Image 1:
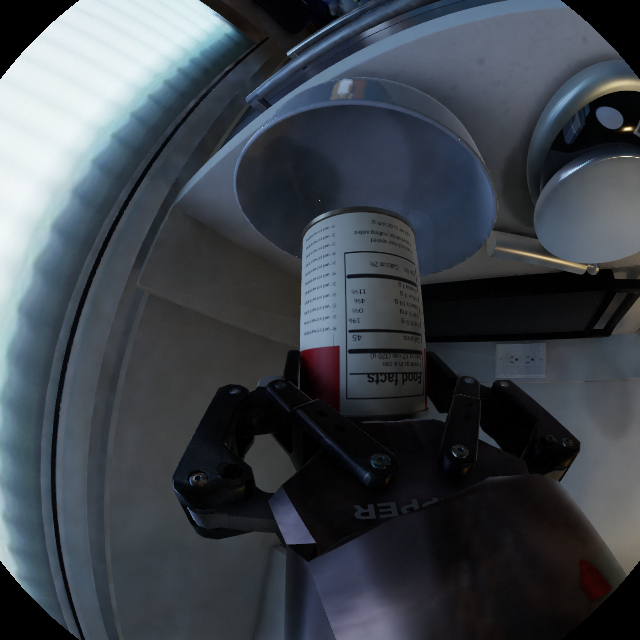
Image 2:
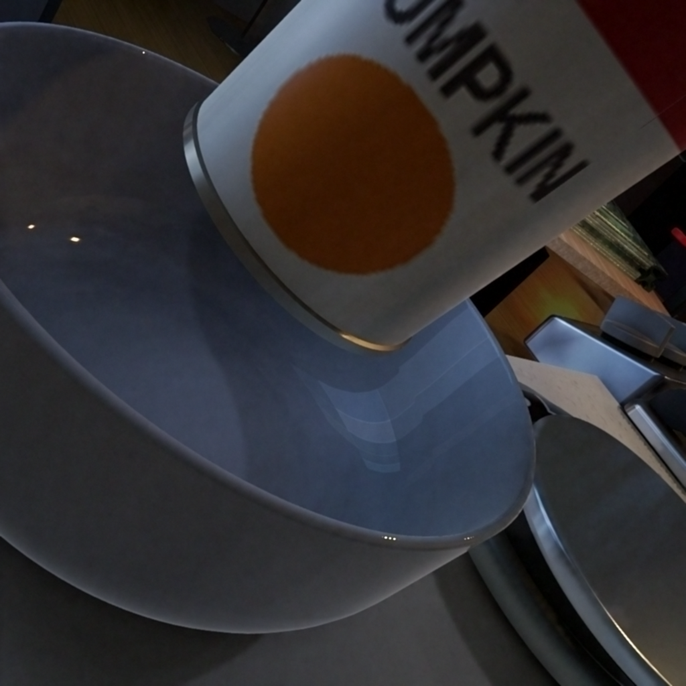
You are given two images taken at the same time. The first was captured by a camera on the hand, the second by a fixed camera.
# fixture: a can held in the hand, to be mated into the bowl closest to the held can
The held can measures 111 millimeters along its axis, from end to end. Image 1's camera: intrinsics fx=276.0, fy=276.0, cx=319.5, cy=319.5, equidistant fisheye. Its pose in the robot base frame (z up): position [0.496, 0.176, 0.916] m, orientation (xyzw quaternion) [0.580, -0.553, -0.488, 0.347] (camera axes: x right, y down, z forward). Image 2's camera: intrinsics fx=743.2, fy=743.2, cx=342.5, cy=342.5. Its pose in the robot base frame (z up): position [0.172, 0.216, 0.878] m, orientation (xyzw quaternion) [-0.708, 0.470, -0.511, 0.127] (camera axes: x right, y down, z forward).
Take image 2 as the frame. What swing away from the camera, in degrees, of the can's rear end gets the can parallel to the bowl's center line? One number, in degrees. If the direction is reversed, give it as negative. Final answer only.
2
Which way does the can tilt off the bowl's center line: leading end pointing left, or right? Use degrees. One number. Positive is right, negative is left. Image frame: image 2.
-10
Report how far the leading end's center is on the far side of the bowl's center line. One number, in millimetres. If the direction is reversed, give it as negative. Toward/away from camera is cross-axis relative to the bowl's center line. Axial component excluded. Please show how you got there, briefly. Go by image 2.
Image 2: leading end at (307, 224), bowl at (283, 250)
Image 1: leading end at (358, 239), bowl at (362, 218)
Let g be the gap along the axis, d the offset away from image 2's camera, and s the offset to the right in image 2
s ≈ 0.8 mm
In image 2 it looks 8.6 mm out along the axis: 0.91 g + 0.41 d = 8.6
In image 1 it looks 14.6 mm out along the axis: 0.78 g - 0.62 d + 0.09 s = 14.6
Solving: g = 12.8 mm, d = -7.4 mm
Answer: -7.4
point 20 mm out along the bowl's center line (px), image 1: (358, 242)
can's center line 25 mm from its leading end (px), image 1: (360, 273)
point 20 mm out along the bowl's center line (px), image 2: (328, 192)
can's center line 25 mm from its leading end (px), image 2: (383, 160)
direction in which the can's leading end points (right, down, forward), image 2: [-0.73, 0.52, 0.45]
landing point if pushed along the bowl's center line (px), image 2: (278, 261)
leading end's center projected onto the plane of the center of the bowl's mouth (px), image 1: (360, 225)
